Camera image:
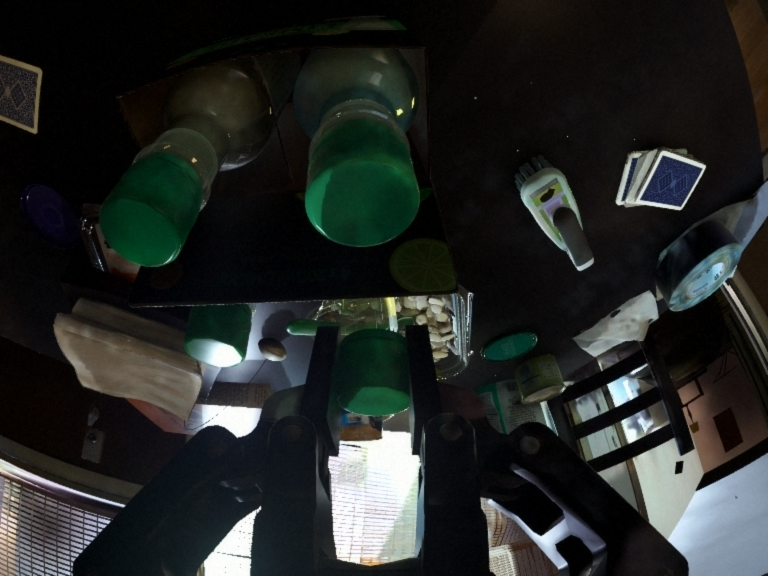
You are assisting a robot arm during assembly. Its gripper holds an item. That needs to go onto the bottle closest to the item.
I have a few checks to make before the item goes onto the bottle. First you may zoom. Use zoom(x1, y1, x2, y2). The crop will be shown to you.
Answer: zoom(300, 310, 430, 440)
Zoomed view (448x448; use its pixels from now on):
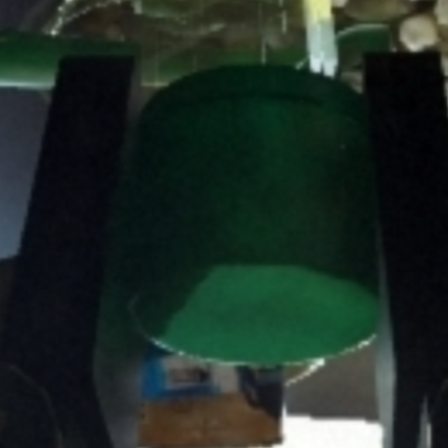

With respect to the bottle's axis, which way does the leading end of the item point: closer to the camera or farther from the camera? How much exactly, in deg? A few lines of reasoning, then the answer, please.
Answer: Leading end at (260, 136)
10 mm back along its center line: (258, 225)
If it were straight, that would be at (268, 229)
The difference has a component of 3.8 px closer to the camera
At about 4.34 px/mm, that's 3.8 / 4.34 = 0.9 mm
Its rear end leans asin(0.9 / 10) = 5° that way, so its leading end points farther from the camera
Final answer: 5° farther

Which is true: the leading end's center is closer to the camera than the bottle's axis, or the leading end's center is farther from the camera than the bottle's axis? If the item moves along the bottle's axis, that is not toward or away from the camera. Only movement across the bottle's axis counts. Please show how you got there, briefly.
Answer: Leading end at (260, 136), bottle at (238, 81)
Gap along the axis ≈ 5.0 mm
Pushed straight on, it lands at (256, 93)
Its miss has a component of 13.7 px farther from the camera
Scale that way ≈ 5.19 px/mm
Offset = 13.7 / 5.19 = 2.6 mm
Final answer: Farther

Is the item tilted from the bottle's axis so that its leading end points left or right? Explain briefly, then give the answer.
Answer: Leading end at (260, 136)
10 mm back along its center line: (258, 225)
If it were straight, that would be at (268, 229)
The difference has a component of 9.5 px left
At about 10.7 px/mm, that's 9.5 / 10.7 = 0.9 mm
Its rear end leans asin(0.9 / 10) = 5° that way, so its leading end points right
Final answer: Right

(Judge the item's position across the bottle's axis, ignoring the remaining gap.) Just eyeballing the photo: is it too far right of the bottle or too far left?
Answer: It's too far right.

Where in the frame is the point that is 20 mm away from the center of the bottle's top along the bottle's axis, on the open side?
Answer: (252, 269)

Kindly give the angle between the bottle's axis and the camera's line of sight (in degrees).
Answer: 59

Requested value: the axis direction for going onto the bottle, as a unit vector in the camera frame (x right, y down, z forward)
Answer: [-0.09, -0.77, 0.63]

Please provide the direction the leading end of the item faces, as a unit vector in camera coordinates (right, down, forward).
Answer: [0.00, -0.72, 0.70]

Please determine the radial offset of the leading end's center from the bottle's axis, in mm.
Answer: 3.2
